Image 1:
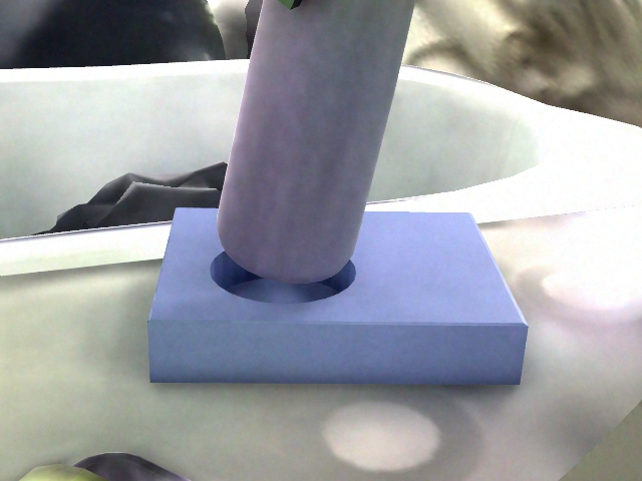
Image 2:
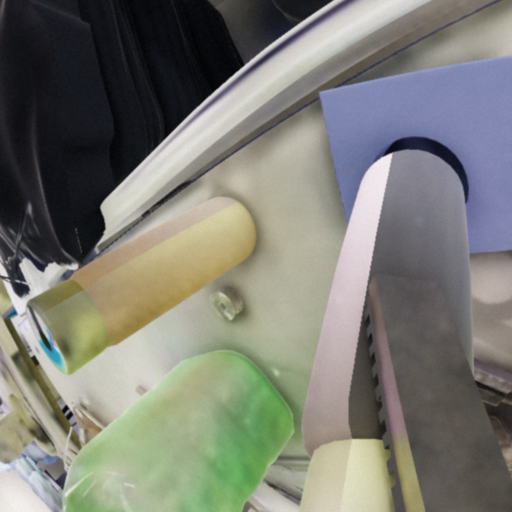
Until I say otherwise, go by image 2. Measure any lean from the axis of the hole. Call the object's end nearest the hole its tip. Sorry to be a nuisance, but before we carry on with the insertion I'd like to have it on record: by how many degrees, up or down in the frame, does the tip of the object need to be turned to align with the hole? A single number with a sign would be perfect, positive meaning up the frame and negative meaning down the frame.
-11°
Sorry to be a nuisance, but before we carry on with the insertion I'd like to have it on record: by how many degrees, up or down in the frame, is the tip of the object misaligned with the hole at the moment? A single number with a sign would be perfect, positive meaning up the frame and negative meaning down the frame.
+11°
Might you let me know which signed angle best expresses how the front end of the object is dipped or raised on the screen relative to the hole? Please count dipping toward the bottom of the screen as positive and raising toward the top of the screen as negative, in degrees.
-11°
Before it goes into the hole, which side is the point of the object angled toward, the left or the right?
It's angled toward the left.
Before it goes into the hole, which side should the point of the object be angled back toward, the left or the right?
It should be angled back toward the right.
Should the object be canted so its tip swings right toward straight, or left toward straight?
Right
